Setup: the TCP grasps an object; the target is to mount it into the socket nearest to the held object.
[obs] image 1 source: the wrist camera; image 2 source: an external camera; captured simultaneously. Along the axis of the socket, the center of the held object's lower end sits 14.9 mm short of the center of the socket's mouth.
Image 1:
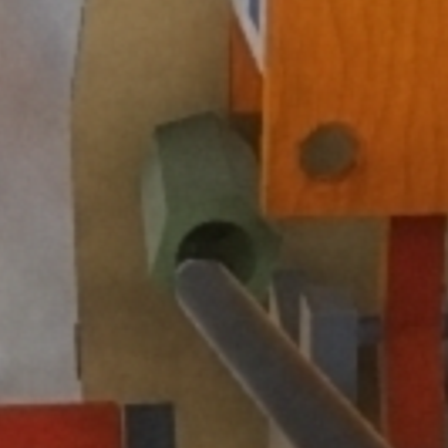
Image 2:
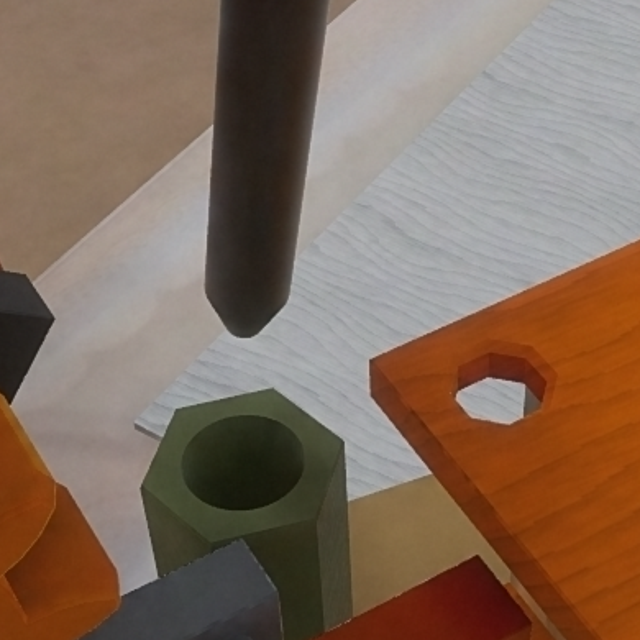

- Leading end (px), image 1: [190, 271]
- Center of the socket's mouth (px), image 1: [217, 258]
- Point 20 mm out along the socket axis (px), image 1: [228, 308]
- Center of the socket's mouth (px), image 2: [243, 461]
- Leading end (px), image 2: [243, 323]
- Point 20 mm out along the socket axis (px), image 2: [227, 337]
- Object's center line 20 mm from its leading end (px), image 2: [255, 208]
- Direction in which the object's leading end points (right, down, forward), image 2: [-0.14, 0.54, 0.83]
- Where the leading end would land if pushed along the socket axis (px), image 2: [254, 414]
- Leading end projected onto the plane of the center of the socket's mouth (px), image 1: [184, 236]
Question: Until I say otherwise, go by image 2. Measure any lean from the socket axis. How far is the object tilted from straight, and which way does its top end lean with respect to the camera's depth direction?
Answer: 11 degrees, top end toward the camera
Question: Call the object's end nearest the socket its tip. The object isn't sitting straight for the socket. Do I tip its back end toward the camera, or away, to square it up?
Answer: Away
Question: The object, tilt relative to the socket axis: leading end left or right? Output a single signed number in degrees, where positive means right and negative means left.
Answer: -7
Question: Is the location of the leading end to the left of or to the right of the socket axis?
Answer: Right
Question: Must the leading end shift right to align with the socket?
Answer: No
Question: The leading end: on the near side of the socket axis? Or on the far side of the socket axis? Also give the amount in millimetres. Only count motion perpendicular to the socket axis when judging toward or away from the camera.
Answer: 6.7 mm to the far side
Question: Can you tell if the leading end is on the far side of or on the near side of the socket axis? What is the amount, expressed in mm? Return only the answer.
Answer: 6.7 mm to the far side
